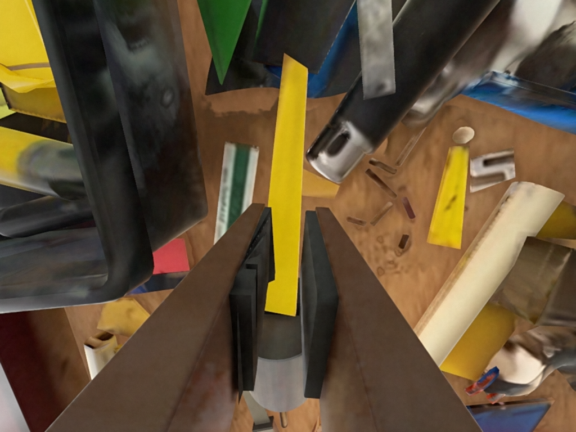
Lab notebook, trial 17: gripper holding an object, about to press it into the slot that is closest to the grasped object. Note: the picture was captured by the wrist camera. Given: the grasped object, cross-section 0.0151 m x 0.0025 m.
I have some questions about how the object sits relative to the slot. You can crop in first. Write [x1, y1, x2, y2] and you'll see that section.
[190, 180, 370, 360]
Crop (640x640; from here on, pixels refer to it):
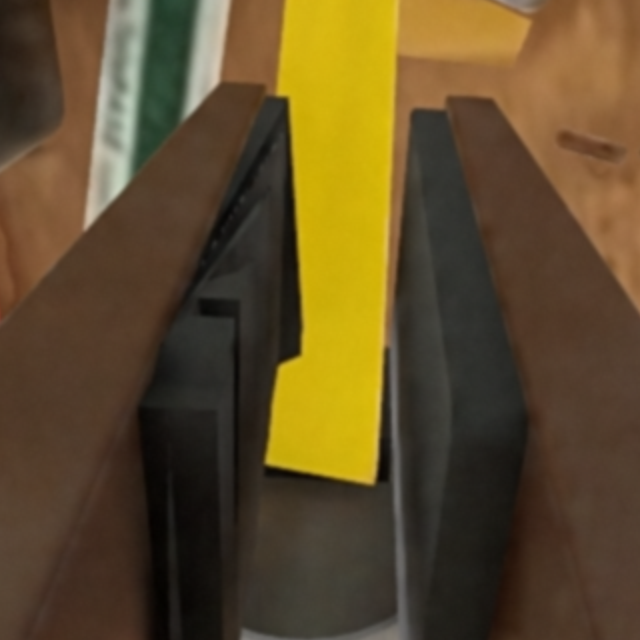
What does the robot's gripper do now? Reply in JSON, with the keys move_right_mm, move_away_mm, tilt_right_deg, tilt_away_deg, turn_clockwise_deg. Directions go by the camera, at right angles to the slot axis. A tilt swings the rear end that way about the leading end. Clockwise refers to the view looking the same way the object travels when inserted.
{"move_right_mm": 0.7, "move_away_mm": 3.8, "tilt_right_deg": -7, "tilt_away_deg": -11, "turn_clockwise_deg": -6}
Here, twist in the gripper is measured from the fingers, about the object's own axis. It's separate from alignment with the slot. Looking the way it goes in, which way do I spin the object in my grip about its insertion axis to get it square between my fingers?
Counterclockwise
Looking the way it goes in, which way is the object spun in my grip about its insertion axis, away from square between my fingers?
Clockwise
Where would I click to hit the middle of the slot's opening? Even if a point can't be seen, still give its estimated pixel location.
[314, 456]
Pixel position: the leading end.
[308, 463]
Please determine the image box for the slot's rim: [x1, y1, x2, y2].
[233, 432, 391, 482]
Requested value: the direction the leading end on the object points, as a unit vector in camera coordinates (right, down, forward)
[-0.08, 0.95, 0.31]
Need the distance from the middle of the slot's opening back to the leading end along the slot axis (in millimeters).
4 mm
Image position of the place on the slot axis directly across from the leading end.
[312, 433]
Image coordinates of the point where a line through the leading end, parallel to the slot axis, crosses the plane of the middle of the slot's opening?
[310, 486]
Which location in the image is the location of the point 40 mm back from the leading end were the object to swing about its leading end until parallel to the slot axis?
[288, 163]
